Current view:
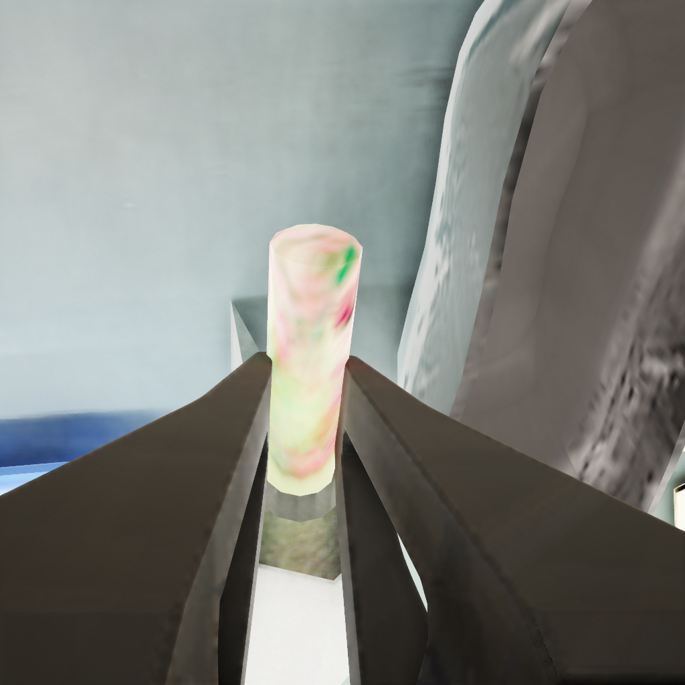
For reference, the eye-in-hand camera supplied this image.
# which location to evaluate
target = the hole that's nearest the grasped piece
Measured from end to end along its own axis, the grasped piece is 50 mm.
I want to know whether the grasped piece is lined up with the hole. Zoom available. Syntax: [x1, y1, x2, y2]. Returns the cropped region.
[170, 230, 500, 560]
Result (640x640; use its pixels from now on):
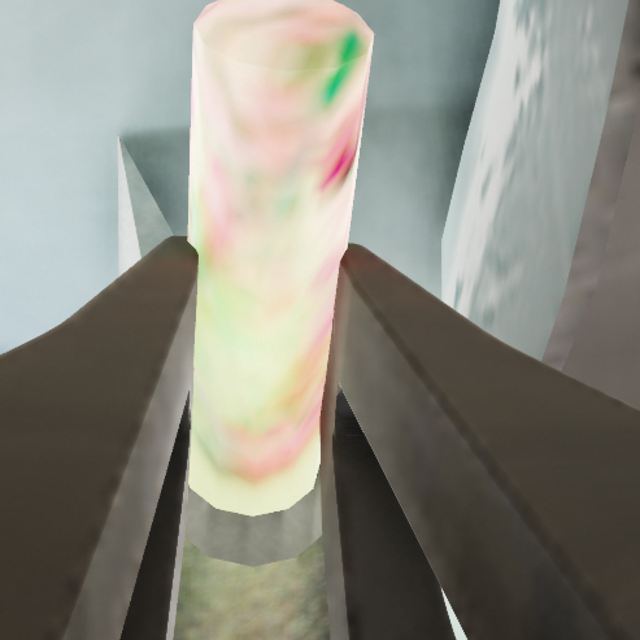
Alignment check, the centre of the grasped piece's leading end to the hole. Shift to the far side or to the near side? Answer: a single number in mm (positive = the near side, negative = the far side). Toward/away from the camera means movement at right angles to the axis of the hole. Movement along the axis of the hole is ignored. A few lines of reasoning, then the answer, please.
Leading end at (250, 468), hole at (251, 498)
Gap along the axis ≈ 1.1 mm
Pushed straight in, it lands at (250, 476)
Its miss has a component of 22.7 px to the far side
Scale that way ≈ 7.56 px/mm
Offset = 22.7 / 7.56 = 3.0 mm
=> 3.0
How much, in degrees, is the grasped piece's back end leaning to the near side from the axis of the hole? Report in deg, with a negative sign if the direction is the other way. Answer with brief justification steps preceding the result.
If it were straight, the grasped piece would be seen about 43° from end-on
It's seen about 43° from end-on
Its back end leans 43 - 43 = 0°
=> 0
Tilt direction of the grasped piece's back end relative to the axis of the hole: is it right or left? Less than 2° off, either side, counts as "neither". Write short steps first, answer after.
Leading end at (250, 468)
50 mm back along its center line: (285, 16)
If it were straight, that would be at (289, 16)
The difference has a component of 3.4 px left
At about 13.04 px/mm, that's 3.4 / 13.04 = 0.3 mm
Its back end leans asin(0.3 / 50) = 0° that way
=> neither
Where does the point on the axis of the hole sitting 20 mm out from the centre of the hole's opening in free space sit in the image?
(264, 348)
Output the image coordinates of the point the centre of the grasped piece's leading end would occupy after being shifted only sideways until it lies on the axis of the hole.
(252, 491)
